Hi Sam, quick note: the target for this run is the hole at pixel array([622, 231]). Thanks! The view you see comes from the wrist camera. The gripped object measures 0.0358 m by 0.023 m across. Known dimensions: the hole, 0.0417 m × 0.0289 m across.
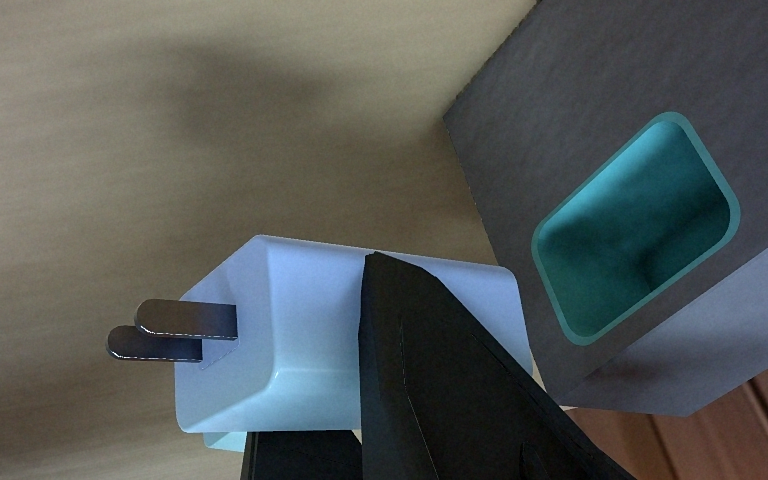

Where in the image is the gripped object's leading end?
[458, 351]

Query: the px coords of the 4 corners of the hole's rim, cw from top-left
[530, 236], [670, 108], [742, 224], [577, 347]

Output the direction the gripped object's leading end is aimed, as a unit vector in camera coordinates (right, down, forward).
[0.82, 0.12, 0.56]

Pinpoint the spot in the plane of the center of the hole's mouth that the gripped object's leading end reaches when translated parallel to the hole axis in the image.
[569, 365]

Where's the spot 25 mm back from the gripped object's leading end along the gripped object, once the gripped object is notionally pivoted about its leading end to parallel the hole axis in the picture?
[345, 336]

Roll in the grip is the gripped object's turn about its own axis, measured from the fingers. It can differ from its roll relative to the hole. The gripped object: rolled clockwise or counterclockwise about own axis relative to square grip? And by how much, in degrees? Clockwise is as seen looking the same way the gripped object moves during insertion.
14.9 degrees clockwise

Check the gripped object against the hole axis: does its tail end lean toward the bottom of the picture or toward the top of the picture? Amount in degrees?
3.4 degrees down

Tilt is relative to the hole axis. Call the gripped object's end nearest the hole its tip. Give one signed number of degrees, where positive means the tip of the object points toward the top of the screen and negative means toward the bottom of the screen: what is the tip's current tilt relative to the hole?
3.4

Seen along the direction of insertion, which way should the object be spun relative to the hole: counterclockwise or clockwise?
It should be spun counterclockwise.

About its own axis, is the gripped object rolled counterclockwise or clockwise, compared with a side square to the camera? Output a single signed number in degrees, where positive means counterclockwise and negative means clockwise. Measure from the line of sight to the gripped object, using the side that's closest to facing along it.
17.0

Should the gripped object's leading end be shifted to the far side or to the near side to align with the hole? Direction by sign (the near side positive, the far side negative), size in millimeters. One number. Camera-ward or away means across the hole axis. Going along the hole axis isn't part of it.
7

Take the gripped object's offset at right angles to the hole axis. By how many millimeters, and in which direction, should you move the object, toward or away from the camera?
7 mm toward the camera
